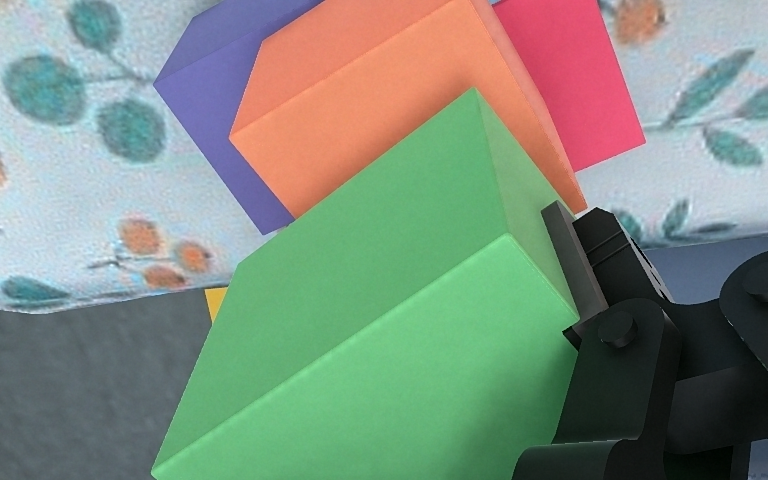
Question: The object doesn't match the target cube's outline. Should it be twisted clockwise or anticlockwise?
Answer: clockwise
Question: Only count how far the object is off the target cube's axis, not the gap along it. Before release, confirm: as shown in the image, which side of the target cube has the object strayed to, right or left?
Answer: Right
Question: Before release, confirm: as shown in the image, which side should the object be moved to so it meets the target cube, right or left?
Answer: Left
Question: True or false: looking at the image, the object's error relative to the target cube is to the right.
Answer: True
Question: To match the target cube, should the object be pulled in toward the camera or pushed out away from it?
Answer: Pulled in
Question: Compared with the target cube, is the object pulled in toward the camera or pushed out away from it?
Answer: Pushed out
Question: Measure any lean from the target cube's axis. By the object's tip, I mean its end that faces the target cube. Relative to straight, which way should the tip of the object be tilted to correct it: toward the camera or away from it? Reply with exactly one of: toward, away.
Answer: toward
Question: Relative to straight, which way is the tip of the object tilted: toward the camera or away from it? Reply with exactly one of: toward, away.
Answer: away
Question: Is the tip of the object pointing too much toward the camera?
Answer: No
